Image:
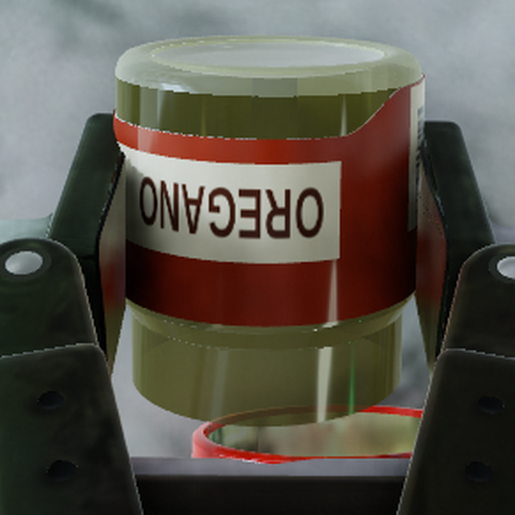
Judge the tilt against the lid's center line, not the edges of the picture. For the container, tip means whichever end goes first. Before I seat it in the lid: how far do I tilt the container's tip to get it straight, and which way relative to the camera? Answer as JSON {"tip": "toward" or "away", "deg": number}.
{"tip": "toward", "deg": 14}
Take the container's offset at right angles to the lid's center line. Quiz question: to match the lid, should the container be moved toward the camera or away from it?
Away from it
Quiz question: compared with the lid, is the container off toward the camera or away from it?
Toward it
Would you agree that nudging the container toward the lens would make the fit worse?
Yes
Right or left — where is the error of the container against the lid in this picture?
Left
